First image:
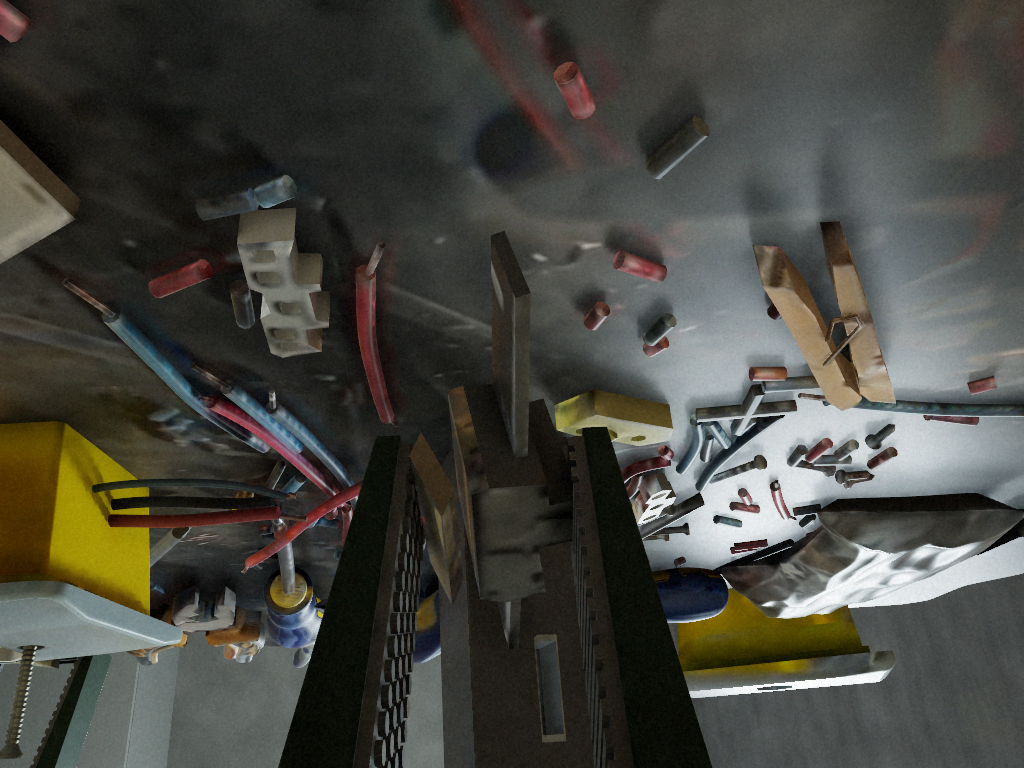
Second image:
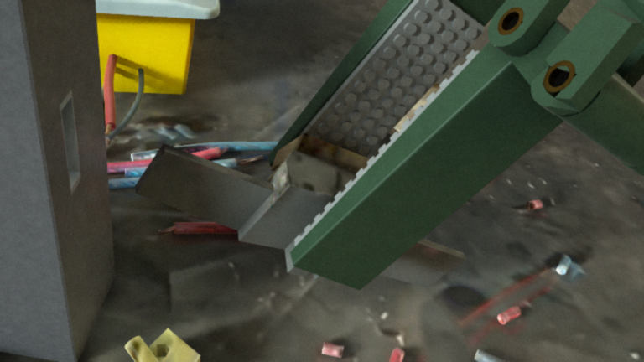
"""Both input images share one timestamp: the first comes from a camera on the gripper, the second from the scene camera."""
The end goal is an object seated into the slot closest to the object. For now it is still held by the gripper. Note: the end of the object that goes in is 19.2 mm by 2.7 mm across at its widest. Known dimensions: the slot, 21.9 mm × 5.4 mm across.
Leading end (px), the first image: (505, 614)
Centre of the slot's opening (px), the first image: (549, 686)
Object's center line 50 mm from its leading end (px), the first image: (502, 472)
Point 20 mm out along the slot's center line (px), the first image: (576, 677)
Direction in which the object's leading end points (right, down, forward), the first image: [0.01, 0.75, 0.66]
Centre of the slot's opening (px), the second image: (71, 144)
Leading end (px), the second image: (148, 169)
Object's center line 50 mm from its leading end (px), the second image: (316, 224)
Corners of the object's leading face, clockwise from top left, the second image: (163, 143), (162, 150), (133, 193), (134, 186)
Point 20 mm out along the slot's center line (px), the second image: (163, 161)
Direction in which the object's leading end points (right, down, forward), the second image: [-0.83, -0.31, -0.46]
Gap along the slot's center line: 12.4 mm
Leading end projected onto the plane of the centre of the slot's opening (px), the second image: (98, 159)
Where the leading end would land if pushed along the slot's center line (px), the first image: (492, 623)
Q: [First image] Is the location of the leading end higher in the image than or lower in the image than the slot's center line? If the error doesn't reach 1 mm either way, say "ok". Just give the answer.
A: Higher
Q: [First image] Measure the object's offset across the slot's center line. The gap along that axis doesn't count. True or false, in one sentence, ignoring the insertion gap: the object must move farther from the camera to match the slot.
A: True, it must move farther from the camera.
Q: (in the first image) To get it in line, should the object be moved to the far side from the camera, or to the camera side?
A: To the far side from the camera, 6.8 mm.
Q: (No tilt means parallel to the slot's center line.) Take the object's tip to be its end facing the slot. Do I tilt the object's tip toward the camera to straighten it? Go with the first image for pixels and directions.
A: Yes.
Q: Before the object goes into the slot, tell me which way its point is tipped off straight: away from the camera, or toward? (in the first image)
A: Away
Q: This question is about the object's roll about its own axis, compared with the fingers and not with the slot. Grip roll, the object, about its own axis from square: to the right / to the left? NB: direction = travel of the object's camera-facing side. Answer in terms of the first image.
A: Right
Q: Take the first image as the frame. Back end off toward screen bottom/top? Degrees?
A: Toward screen top, 27°
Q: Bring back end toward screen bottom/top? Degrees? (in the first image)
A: Toward screen bottom, 27°
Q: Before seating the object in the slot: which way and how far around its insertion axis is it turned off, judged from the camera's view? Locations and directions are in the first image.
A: counterclockwise 5°
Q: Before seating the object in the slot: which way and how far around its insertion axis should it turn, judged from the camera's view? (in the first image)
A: clockwise 5°
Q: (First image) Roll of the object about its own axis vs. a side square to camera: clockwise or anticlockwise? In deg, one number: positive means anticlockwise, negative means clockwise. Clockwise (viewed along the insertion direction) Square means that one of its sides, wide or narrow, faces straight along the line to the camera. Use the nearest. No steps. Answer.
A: 11
